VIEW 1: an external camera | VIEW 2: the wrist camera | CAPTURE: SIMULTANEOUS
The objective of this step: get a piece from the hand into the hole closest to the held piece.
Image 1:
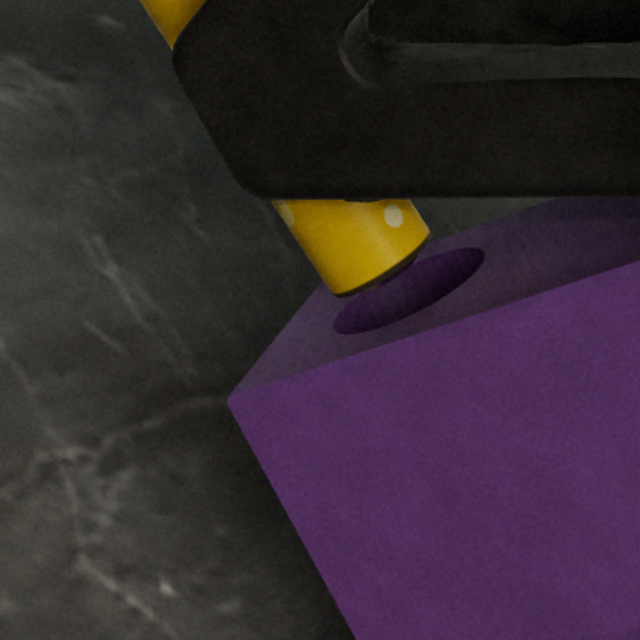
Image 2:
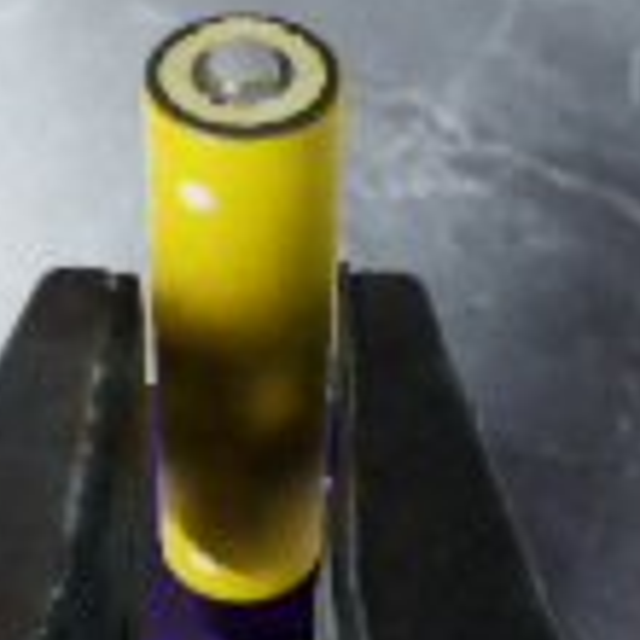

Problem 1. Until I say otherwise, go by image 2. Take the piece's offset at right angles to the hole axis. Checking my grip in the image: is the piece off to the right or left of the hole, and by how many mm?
Left, 3.3 mm
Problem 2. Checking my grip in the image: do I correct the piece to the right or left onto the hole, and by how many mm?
Right, 3.3 mm
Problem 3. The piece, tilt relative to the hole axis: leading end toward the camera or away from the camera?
Toward
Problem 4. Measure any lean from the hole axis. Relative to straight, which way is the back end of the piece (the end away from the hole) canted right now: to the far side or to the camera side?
Far side
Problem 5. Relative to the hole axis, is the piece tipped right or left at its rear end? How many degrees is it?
Right, 0.8°
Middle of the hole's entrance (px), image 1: (408, 290)
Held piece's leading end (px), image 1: (388, 273)
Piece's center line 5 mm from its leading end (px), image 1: (357, 226)
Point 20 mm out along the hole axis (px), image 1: (306, 91)
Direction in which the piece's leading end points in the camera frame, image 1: [0.54, 0.80, 0.24]
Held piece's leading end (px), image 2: (241, 549)
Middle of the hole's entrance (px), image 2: (293, 564)
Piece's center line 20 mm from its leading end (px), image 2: (241, 359)
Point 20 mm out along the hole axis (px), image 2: (295, 410)
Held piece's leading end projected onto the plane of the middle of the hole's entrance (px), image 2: (242, 570)
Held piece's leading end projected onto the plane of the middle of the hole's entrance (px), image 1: (403, 303)
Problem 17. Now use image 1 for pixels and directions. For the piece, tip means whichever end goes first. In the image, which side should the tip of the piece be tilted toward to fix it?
Left
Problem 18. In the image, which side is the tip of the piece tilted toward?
Right
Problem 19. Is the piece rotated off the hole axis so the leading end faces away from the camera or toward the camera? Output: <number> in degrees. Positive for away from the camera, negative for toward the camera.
-3.2
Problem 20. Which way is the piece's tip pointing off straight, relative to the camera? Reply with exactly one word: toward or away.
toward
